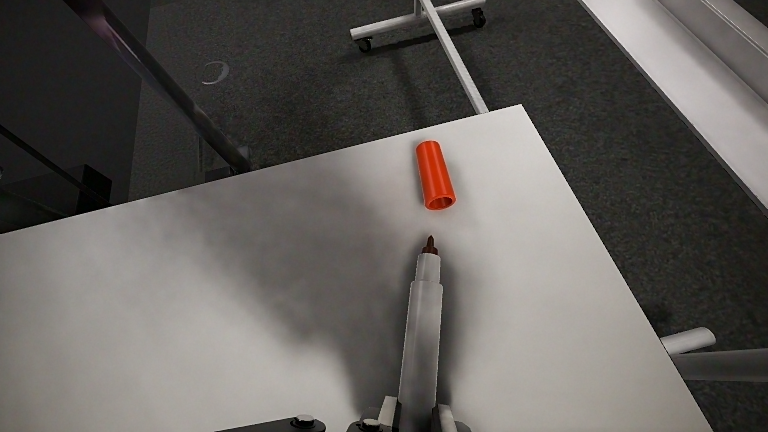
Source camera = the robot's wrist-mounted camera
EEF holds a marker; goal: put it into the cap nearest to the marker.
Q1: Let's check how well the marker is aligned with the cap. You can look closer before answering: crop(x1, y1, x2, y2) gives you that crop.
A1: crop(360, 160, 480, 280)
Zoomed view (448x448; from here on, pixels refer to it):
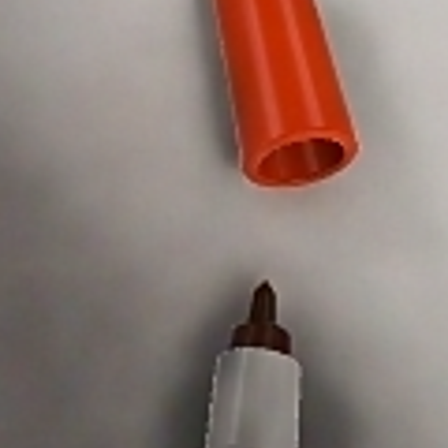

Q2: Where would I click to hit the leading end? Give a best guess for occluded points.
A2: (265, 279)

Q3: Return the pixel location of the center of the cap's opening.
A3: (301, 161)

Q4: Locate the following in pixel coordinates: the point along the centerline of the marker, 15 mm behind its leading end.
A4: (256, 383)

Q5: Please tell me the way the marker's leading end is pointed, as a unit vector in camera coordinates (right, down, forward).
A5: [0.15, -0.88, 0.45]

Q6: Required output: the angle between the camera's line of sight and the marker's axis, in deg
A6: 65

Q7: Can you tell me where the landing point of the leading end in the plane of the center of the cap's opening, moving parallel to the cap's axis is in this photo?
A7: (244, 180)

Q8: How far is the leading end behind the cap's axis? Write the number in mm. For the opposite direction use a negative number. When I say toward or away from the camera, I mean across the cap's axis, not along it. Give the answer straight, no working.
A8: 2

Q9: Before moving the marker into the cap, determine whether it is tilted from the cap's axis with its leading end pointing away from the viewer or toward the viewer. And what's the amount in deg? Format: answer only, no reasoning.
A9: 5° away

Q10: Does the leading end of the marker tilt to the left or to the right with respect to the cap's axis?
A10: right

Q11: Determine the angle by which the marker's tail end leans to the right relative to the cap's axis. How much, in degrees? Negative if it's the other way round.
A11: -15
